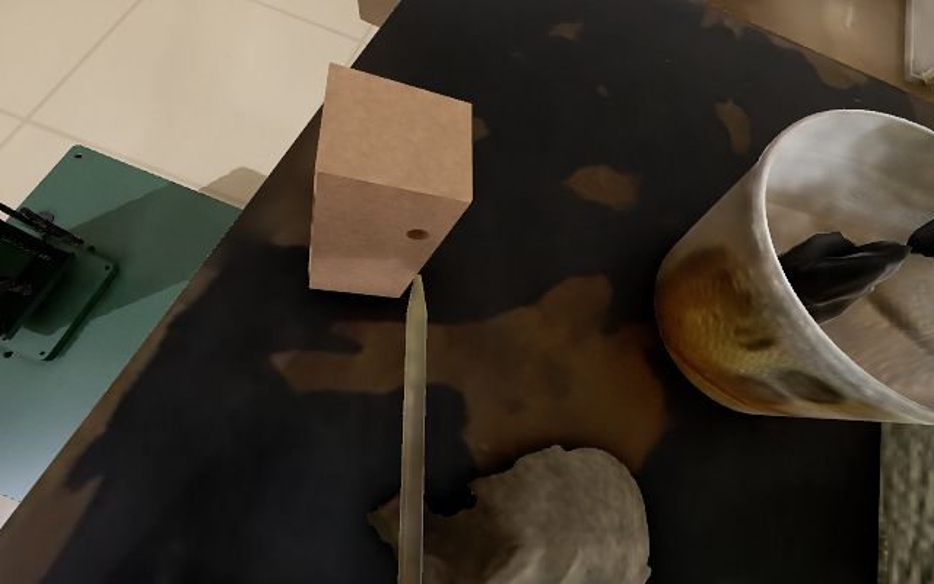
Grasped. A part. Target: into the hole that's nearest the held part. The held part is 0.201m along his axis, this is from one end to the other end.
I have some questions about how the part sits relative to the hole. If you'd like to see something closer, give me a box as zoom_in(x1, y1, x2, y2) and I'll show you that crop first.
zoom_in(330, 190, 500, 360)
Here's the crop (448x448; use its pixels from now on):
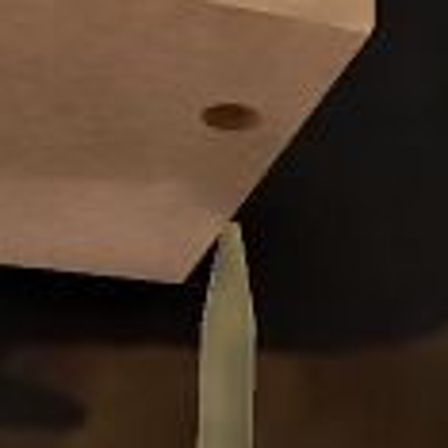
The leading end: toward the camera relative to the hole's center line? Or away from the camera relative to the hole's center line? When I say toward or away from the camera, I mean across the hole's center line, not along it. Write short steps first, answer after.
Leading end at (230, 224), hole at (232, 118)
Gap along the axis ≈ 11.8 mm
Pushed straight in, it lands at (234, 135)
Its miss has a component of 16.9 px away from the camera
Scale that way ≈ 3.66 px/mm
Offset = 16.9 / 3.66 = 4.6 mm
Final answer: away
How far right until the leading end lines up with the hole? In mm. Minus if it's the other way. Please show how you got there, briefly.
Leading end at (230, 224), hole at (232, 118)
Gap along the axis ≈ 11.8 mm
Pushed straight in, it lands at (234, 135)
Its miss has a component of 2.6 px right
Scale that way ≈ 8.35 px/mm
Offset = 2.6 / 8.35 = 0.3 mm
Final answer: -0.3
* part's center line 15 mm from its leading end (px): (228, 348)
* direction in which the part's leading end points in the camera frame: [-0.02, -0.96, 0.28]
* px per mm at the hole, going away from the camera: 3.8
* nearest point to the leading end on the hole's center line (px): (228, 210)
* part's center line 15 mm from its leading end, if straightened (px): (226, 347)
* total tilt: 2 degrees
